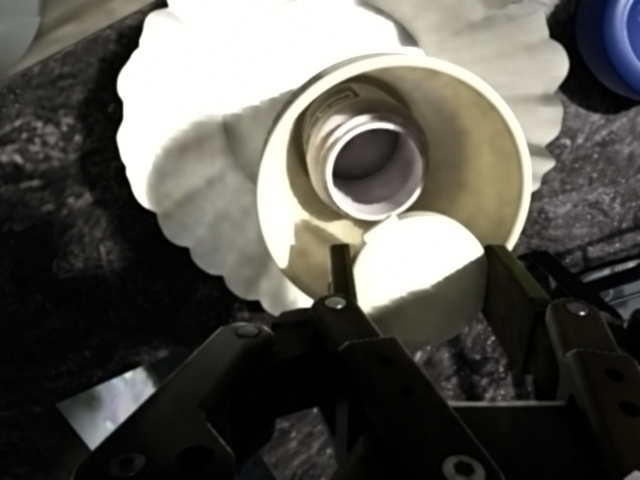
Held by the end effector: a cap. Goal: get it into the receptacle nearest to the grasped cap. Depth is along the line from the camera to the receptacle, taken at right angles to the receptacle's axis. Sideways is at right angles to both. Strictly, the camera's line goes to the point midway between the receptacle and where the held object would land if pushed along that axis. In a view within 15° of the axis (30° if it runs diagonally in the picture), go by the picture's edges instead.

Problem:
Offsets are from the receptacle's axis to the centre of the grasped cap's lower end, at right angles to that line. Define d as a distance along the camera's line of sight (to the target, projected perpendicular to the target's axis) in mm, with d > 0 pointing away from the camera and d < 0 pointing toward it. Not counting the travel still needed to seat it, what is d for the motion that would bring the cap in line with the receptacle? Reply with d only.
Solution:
-24.6

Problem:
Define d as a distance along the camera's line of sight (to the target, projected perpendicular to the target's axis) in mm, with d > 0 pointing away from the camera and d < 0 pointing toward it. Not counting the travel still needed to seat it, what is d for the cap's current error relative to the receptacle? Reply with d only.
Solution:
24.6

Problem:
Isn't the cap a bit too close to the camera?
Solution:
No

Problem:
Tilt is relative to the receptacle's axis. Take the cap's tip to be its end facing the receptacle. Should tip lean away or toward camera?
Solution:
toward

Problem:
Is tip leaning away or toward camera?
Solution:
away

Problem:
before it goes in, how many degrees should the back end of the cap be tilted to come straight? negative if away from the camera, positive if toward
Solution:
-3°
